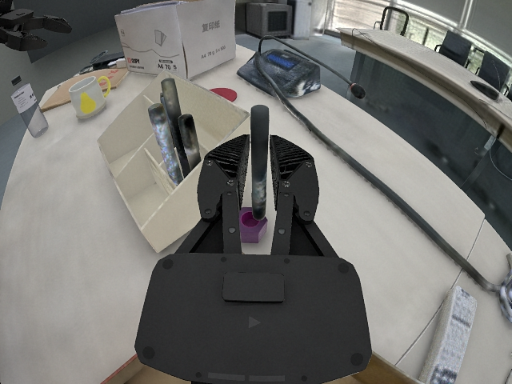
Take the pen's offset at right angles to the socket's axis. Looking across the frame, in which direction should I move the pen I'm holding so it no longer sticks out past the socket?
To the left.

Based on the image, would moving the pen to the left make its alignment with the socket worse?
No

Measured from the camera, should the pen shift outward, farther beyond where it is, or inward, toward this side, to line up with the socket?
Inward
